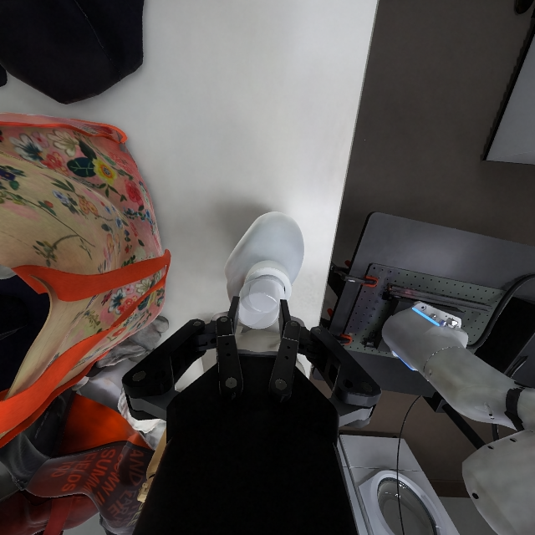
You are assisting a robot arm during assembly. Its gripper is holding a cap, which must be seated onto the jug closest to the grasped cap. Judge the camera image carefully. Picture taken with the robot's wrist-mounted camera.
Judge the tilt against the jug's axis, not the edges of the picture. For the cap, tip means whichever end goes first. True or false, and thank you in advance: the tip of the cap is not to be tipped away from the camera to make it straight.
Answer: False

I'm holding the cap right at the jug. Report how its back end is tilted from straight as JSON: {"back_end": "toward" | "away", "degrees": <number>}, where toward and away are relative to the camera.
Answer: {"back_end": "away", "degrees": 4.1}

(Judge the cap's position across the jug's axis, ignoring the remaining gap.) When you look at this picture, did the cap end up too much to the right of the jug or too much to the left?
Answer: left

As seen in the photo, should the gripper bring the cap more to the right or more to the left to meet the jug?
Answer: It should bring it more to the right.

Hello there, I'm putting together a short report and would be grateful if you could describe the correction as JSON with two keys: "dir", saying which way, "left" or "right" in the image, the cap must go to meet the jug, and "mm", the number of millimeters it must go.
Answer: {"dir": "right", "mm": 7.8}
